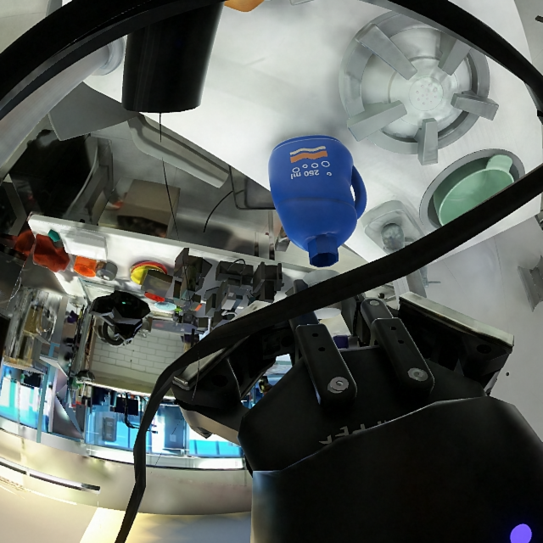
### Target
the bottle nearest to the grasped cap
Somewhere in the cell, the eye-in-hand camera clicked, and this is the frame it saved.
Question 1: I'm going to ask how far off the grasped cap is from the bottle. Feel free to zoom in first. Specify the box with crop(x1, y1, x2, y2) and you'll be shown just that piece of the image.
crop(250, 230, 350, 330)
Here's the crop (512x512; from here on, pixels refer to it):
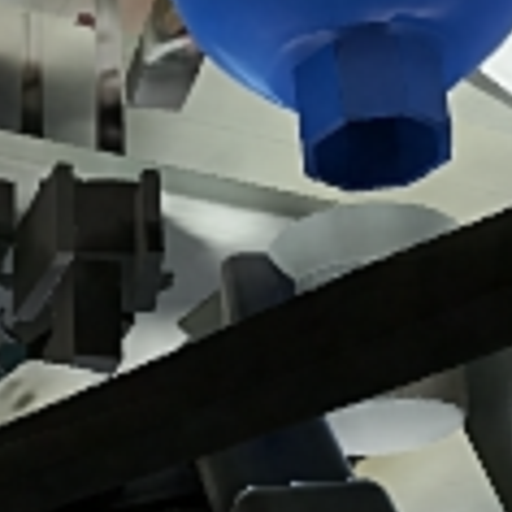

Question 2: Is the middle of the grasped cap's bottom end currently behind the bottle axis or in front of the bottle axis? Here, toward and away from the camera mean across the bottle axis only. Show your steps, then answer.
Leading end at (367, 249), bottle at (377, 152)
Gap along the axis ≈ 10.9 mm
Pushed straight on, it lands at (357, 173)
Its miss has a component of 17.5 px away from the viewer
Scale that way ≈ 4.12 px/mm
Offset = 17.5 / 4.12 = 4.2 mm
=> behind

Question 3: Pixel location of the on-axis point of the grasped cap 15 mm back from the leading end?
(380, 362)

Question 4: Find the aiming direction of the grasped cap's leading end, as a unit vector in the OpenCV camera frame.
[-0.02, -0.87, 0.49]

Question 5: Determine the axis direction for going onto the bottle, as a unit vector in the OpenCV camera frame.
[-0.02, -0.87, 0.50]

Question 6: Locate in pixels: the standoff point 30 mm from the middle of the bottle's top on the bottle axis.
(408, 377)

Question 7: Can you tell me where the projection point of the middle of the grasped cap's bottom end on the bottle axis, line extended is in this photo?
(388, 229)

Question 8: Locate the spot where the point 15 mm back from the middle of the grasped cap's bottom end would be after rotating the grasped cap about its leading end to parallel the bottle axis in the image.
(381, 361)

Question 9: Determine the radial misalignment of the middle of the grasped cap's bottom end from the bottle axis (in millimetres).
5.1 mm
